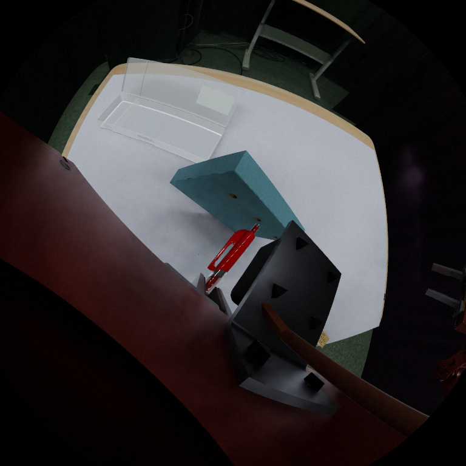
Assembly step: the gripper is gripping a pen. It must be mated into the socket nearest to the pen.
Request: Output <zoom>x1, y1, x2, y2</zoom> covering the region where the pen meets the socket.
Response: <zoom>210, 180, 310, 280</zoom>
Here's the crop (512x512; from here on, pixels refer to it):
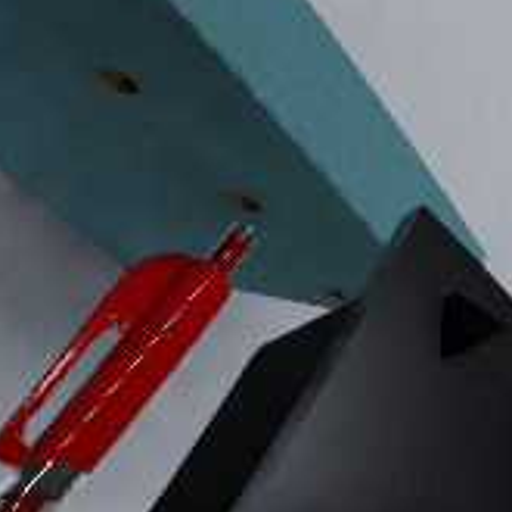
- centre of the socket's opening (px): (243, 202)
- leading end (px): (248, 228)
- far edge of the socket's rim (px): (240, 208)
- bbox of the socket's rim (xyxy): [226, 192, 260, 211]
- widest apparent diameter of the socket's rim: 37 px
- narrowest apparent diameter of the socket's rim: 13 px
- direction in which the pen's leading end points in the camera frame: [0.62, -0.73, 0.30]
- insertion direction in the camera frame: [0.42, -0.88, 0.22]
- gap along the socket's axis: 4.6 mm
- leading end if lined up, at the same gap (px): (233, 223)
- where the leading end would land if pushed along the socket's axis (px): (258, 206)
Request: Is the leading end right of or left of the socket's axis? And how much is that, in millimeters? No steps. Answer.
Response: right, 2.9 mm
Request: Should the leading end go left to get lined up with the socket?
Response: yes
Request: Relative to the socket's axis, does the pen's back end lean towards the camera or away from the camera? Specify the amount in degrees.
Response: towards, 7°
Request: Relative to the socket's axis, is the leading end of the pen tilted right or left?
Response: right
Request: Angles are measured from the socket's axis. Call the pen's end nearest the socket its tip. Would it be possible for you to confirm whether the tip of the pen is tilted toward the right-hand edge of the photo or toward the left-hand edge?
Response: It is tilted toward the right-hand edge.
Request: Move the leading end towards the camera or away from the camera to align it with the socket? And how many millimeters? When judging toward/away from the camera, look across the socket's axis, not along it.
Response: away, 1.3 mm
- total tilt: 15°
